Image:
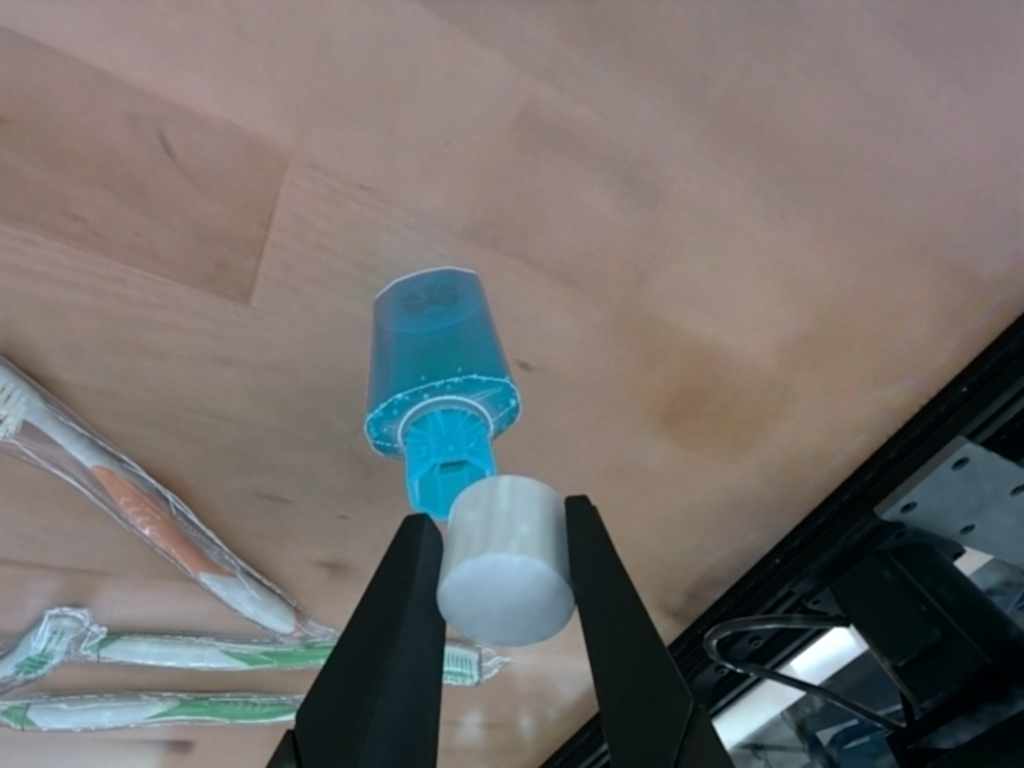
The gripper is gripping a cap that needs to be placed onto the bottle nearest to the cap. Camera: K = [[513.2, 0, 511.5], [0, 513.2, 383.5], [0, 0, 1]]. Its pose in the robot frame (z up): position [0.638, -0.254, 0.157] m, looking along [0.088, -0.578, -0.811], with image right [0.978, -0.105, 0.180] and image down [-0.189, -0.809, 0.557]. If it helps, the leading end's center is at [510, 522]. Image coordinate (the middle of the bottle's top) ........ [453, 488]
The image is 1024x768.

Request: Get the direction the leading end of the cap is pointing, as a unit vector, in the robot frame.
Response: [0.21, -0.12, -0.97]
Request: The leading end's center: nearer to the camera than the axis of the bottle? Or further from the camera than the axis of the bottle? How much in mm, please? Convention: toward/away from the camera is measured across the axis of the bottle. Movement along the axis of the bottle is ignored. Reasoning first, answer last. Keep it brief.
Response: Leading end at [510, 522], bottle at [453, 488]
Gap along the axis ≈ 7.3 mm
Pushed straight on, it lands at [504, 494]
Its miss has a component of 15.6 px further from the camera
Scale that way ≈ 3.59 px/mm
Offset = 15.6 / 3.59 = 4.3 mm
=> Further, 4.3 mm
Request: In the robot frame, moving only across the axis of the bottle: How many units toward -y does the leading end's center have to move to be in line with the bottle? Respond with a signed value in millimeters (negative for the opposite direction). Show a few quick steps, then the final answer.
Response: Move to the right ≈ -9.6 mm, along [1.00, -0.02, 0.00]
Move further from the camera ≈ -4.4 mm, along [-0.02, -1.00, 0.00]
y: -9.6 × -0.02 + -4.4 × -1.0 = 4.6 mm
=> -4.6
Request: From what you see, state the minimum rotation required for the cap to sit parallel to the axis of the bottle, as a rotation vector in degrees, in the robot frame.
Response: [7, 12, 0]
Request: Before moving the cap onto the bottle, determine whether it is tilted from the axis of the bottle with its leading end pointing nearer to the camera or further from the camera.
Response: Further
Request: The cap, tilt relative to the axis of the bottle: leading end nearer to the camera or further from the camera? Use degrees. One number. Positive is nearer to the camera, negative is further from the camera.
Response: -7
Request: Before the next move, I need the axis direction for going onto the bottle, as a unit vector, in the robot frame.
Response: [0.00, 0.00, -1.00]
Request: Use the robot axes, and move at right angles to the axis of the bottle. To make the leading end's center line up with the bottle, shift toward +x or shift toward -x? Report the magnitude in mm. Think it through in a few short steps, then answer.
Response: Move to the right ≈ -9.6 mm, along [1.00, -0.02, 0.00]
Move further from the camera ≈ -4.4 mm, along [-0.02, -1.00, 0.00]
x: -9.6 × 1.0 + -4.4 × -0.02 = -9.5 mm
=> -x, 9.5 mm
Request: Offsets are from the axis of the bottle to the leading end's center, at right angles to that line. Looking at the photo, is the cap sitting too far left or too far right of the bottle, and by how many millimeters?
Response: Too far right, 9.6 mm
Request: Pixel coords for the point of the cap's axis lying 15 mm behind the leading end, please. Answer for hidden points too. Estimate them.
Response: [506, 588]
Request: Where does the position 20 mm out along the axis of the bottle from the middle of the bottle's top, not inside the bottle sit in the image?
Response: [464, 577]
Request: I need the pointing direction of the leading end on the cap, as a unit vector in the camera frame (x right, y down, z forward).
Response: [0.04, -0.49, 0.87]
